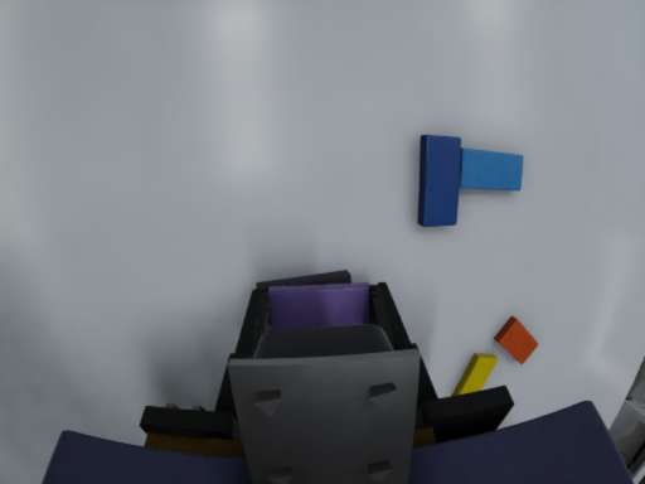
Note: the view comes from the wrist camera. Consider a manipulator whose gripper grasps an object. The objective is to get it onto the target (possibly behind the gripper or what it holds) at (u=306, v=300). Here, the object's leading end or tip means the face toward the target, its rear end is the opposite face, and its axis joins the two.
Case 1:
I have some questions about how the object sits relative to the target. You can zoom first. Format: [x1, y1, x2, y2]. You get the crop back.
[190, 200, 420, 430]
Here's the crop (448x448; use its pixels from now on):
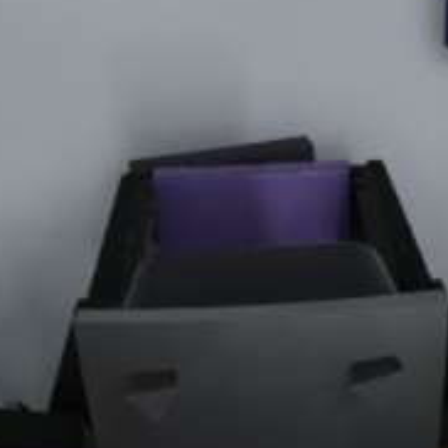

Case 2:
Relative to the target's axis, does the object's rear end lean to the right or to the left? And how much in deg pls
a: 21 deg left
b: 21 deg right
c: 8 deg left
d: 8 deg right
c

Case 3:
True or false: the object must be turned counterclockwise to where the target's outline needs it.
True

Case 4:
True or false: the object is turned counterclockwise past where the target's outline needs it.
False

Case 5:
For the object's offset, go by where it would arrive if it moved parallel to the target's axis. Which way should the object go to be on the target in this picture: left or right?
left

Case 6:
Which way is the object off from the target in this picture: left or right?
right

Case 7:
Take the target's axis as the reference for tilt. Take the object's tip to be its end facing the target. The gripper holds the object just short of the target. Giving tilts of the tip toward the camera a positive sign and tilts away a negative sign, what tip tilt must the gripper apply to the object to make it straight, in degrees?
+9°
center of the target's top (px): (227, 196)
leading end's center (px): (254, 205)
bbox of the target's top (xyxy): [127, 142, 318, 247]
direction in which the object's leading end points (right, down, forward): [-0.03, -0.19, 0.98]
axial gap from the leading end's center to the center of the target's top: 7 mm
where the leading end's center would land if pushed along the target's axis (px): (248, 191)
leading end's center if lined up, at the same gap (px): (232, 210)
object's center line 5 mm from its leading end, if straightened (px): (259, 215)
